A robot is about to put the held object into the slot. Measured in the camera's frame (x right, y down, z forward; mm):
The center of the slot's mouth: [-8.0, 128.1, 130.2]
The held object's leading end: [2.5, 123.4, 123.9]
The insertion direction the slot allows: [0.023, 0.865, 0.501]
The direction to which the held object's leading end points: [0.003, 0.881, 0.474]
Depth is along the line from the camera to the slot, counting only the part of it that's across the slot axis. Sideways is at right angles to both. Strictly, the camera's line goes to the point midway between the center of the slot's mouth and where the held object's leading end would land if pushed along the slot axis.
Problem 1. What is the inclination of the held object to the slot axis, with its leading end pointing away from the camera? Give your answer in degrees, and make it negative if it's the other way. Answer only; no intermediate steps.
-2
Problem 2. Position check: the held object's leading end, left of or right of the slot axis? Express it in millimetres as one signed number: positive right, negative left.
10.1
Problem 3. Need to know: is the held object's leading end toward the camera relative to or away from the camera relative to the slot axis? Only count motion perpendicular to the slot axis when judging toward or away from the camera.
Toward
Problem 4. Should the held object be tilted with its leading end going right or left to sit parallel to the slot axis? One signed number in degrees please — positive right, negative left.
1
